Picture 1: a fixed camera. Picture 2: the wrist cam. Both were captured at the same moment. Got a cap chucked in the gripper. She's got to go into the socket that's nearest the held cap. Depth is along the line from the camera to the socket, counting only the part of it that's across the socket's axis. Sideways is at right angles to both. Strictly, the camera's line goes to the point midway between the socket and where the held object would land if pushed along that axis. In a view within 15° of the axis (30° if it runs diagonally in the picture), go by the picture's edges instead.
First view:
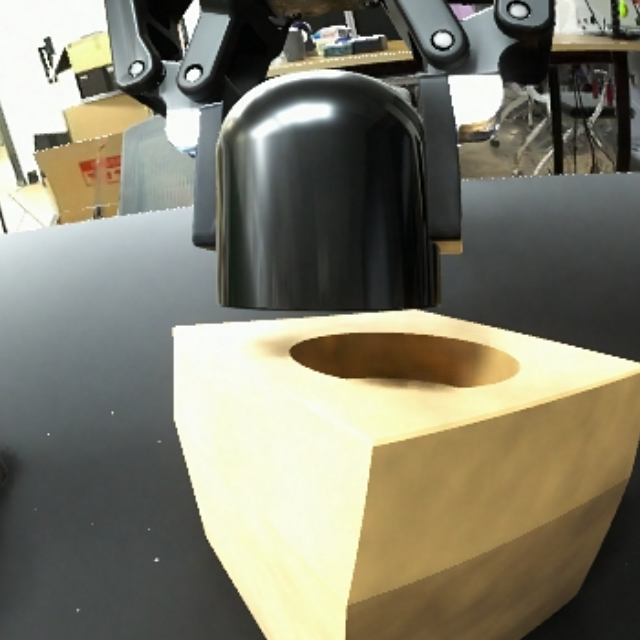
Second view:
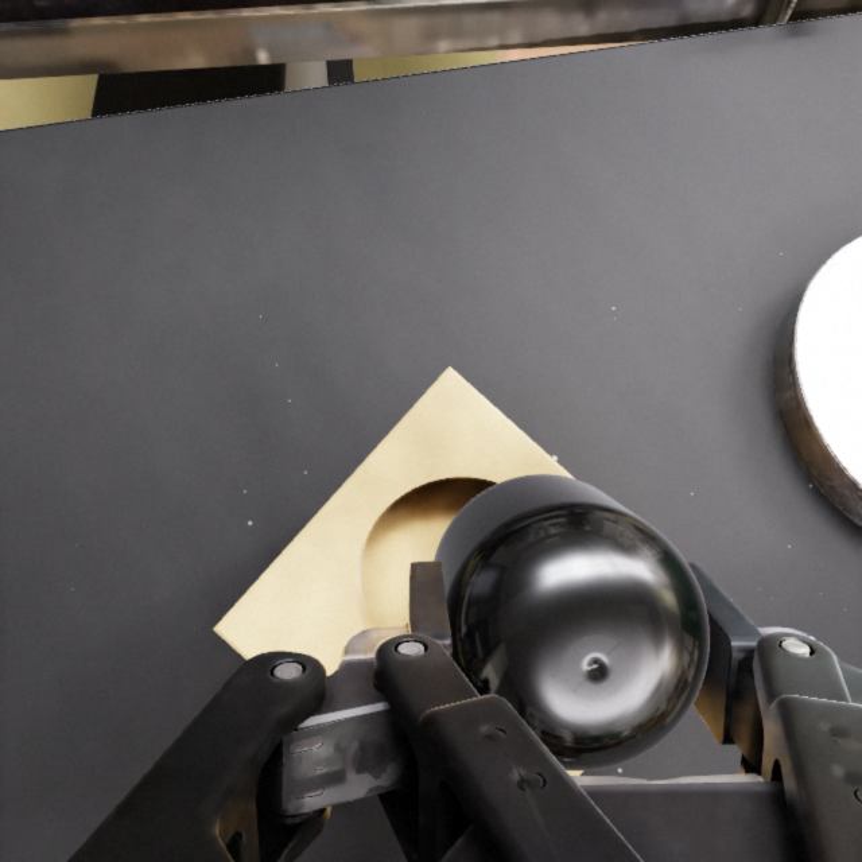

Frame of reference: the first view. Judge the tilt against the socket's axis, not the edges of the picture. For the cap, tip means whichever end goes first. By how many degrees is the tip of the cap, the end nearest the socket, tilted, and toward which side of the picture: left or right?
1.9° to the right

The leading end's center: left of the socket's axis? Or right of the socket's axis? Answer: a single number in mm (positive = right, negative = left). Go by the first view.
-18.8

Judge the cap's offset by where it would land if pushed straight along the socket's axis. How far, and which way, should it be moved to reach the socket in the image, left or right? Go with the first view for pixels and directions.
18.8 mm right

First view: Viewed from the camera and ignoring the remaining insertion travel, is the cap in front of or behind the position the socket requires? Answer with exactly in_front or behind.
behind

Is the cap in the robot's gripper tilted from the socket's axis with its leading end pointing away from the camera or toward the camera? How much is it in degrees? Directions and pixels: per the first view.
Toward, 4.5°

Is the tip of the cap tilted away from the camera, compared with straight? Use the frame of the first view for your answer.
No
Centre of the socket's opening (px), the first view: [405, 354]
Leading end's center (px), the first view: [328, 303]
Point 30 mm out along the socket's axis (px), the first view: [410, 222]
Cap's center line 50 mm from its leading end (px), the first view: [319, 94]
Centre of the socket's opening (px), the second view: [462, 584]
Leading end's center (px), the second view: [540, 582]
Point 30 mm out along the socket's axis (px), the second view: [466, 613]
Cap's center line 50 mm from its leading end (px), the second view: [593, 662]
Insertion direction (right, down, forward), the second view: [0.01, 0.00, 1.00]
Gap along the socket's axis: 10.9 mm
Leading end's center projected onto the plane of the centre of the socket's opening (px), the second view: [535, 574]
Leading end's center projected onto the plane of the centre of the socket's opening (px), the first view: [327, 349]
